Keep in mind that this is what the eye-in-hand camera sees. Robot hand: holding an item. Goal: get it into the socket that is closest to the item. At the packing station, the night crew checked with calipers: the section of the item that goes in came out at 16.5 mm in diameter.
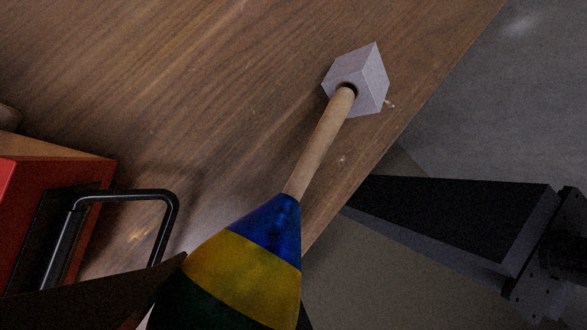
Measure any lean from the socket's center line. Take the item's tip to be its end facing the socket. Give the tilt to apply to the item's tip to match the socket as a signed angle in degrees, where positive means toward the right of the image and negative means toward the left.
-2°
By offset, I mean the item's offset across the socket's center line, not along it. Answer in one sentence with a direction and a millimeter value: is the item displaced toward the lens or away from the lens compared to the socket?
It is displaced 4.4 mm toward the lens.
